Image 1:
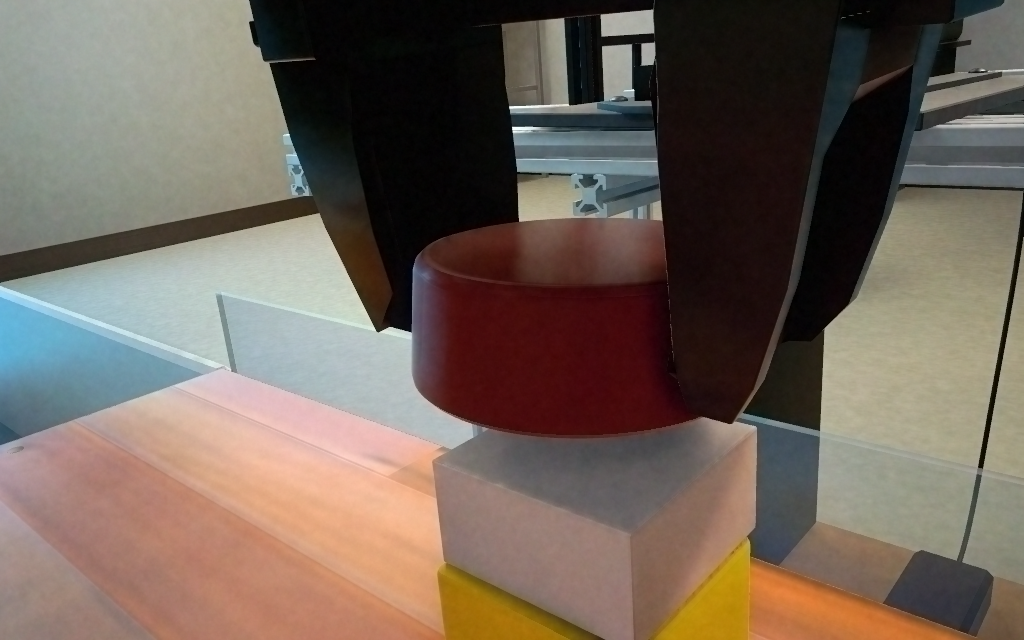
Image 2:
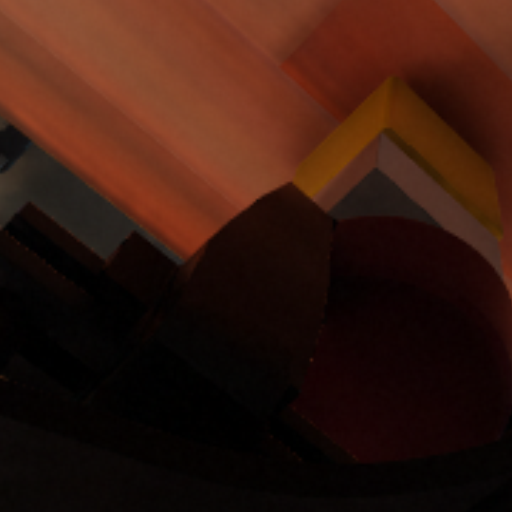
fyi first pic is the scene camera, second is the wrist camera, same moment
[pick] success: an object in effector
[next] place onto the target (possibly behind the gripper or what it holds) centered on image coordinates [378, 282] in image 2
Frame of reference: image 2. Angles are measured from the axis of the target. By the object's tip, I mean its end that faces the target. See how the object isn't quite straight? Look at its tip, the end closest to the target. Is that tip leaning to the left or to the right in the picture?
Right
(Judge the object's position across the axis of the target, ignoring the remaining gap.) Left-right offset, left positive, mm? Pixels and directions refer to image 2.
-1.7 mm
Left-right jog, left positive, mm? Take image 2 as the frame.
1.7 mm
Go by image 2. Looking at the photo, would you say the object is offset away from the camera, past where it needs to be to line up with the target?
Yes
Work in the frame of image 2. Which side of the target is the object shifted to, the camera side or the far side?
The far side, 3.2 mm.
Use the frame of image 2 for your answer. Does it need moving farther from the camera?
No.
